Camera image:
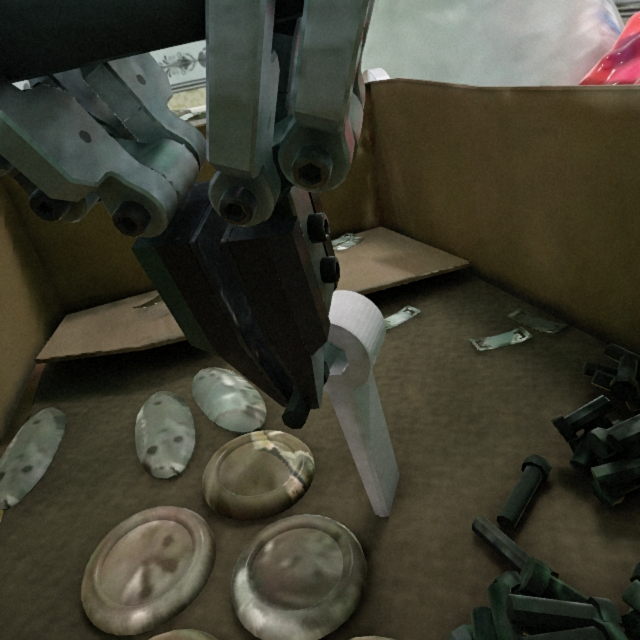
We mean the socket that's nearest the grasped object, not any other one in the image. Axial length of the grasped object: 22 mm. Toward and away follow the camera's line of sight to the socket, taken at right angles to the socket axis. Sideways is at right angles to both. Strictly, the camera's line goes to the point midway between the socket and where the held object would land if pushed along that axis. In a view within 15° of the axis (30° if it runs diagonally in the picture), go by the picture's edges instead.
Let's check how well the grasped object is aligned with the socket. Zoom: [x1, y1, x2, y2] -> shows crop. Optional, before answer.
[240, 300, 370, 430]
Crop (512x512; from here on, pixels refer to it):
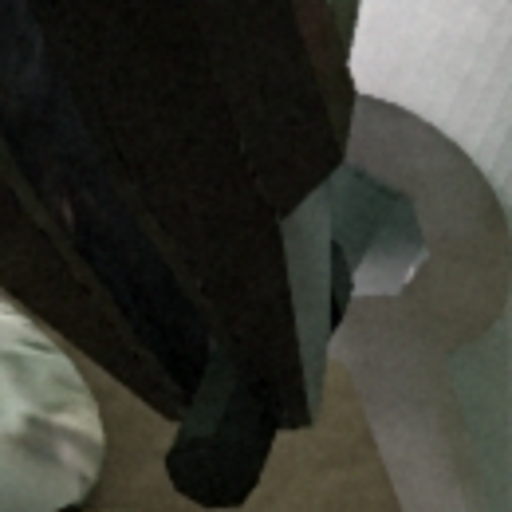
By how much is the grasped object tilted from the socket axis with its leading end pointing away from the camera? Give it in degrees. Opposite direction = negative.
4
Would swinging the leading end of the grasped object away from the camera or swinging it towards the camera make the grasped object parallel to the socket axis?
Towards
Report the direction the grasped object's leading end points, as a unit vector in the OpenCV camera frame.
[0.22, -0.49, 0.85]
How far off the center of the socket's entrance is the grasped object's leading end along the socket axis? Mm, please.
7.0 mm
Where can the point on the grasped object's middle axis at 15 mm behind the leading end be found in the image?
x=237, y=406
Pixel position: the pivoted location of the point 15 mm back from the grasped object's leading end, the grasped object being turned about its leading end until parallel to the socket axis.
x=213, y=407
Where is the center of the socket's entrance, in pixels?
x=349, y=232
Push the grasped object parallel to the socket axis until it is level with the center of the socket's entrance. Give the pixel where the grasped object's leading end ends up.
x=322, y=217
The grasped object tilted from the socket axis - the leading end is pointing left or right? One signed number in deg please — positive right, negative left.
-5
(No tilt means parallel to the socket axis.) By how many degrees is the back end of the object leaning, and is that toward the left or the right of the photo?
5°, toward the right.
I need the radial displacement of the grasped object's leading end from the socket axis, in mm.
2.2
